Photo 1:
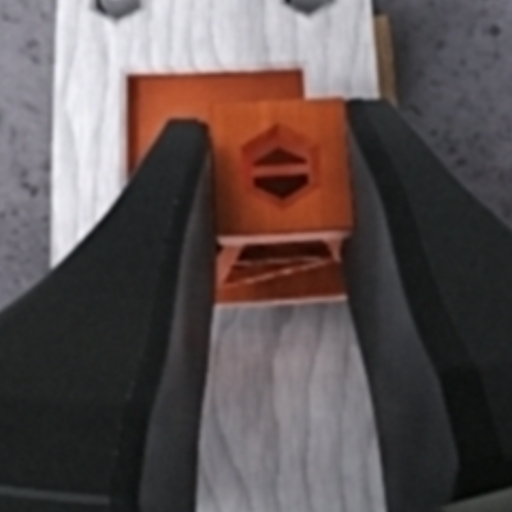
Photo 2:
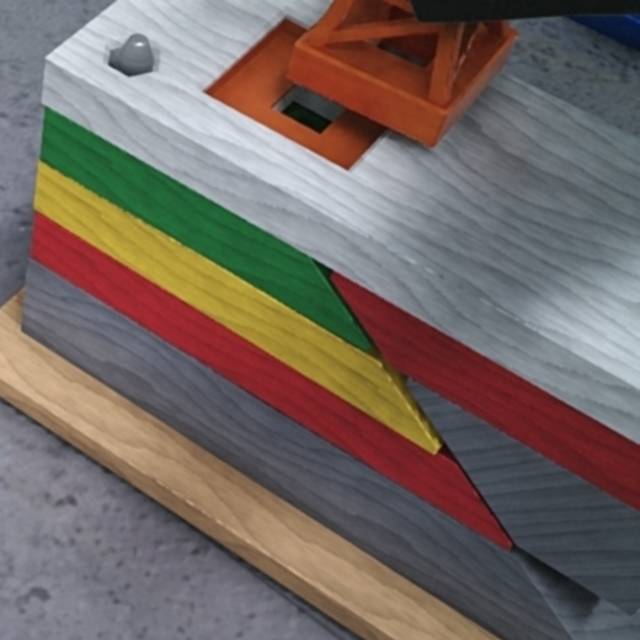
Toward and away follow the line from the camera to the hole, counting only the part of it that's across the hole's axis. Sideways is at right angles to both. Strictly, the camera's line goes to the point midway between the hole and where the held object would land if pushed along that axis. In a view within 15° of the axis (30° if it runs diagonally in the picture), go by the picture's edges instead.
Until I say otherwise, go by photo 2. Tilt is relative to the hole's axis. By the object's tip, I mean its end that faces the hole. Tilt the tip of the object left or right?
Left
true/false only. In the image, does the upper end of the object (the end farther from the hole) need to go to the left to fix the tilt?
false
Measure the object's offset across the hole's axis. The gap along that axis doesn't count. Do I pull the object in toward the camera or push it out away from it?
Pull it in toward the camera, 7 mm.
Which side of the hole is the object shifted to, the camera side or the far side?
The far side, 7 mm.
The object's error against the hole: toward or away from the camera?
Away
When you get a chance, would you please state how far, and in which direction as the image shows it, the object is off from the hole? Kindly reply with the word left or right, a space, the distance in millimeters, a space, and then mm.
right 13 mm
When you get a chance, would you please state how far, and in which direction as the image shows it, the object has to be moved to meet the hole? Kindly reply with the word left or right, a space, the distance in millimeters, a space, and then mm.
left 13 mm
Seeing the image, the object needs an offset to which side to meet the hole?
The left
